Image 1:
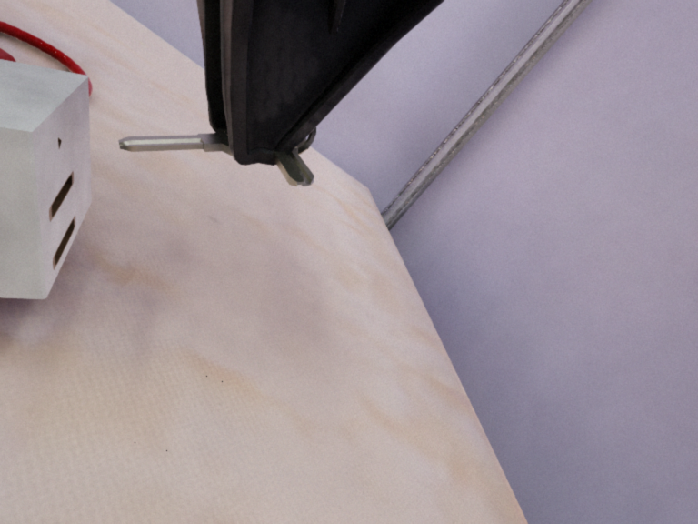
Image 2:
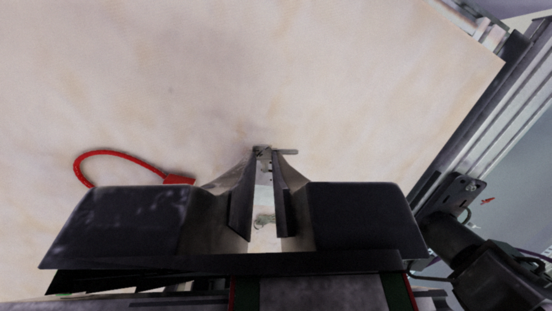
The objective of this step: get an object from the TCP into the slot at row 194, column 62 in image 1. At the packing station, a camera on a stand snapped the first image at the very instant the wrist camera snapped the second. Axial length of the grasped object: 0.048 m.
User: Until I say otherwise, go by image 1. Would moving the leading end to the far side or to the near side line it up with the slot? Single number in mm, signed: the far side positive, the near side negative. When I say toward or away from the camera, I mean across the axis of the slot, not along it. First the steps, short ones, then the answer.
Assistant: Image 1: leading end at (119, 145), slot at (62, 194)
Image 2: leading end at (265, 172), slot at (270, 170)
Let g be the gap along the axis, d the offset away from image 1's camera, and s the offset downward in image 1
s ≈ -12.5 mm
In image 1 it looks 10.5 mm out along the axis: 0.98 g + 0.21 d + 0.01 s = 10.5
In image 2 it looks -4.6 mm across the axis (right is positive): -0.99 d + 0.11 s = -4.6
Solving: g = 10.1 mm, d = 3.3 mm
Final answer: -3.3
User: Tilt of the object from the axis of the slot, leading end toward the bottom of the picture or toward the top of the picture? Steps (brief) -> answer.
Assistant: Leading end at (119, 145)
30 mm back along its center line: (247, 141)
If it were straight, that would be at (251, 164)
The difference has a component of 23.5 px toward the top of the picture
At about 4.0 px/mm, that's 23.5 / 4.0 = 5.9 mm
Its rear end leans asin(5.9 / 30) = 11° that way, so its leading end points toward the bottom of the picture
Final answer: Down
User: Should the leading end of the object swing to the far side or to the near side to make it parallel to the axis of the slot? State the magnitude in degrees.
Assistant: 8 deg to the far side
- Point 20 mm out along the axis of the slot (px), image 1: (160, 205)
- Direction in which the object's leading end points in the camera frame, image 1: [-0.89, 0.14, -0.44]
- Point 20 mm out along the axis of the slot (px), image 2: (274, 159)
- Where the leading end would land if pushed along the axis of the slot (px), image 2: (263, 178)
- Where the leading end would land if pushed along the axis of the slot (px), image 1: (68, 137)
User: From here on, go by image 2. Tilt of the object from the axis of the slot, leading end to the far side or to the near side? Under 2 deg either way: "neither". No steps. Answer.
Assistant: Far side
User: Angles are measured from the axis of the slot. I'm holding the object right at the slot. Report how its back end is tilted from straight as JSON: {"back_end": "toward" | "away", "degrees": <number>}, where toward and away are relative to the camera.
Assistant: {"back_end": "toward", "degrees": 10}
